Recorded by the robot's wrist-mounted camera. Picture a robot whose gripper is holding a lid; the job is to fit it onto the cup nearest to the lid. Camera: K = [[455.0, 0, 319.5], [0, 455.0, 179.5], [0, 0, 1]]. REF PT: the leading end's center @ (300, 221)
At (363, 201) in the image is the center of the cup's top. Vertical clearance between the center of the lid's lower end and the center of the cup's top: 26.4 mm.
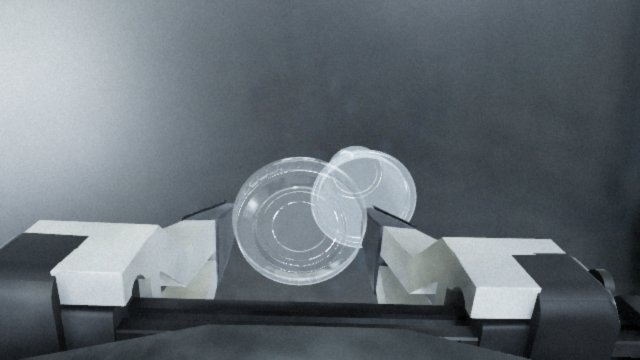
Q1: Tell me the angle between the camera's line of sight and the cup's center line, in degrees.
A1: 25
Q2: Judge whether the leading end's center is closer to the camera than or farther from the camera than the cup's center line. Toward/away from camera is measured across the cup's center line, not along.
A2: closer
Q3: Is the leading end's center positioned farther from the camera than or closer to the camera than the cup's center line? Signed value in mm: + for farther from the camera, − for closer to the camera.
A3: -8
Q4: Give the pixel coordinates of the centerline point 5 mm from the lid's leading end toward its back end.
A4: (300, 227)
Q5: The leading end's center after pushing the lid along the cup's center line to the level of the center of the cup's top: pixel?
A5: (300, 192)
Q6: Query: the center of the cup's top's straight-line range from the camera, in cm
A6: 18.7 cm
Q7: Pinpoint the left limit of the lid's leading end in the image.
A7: (233, 231)
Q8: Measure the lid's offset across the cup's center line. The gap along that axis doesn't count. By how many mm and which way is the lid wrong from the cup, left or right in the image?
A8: 25 mm left
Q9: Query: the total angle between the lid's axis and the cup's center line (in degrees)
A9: 0
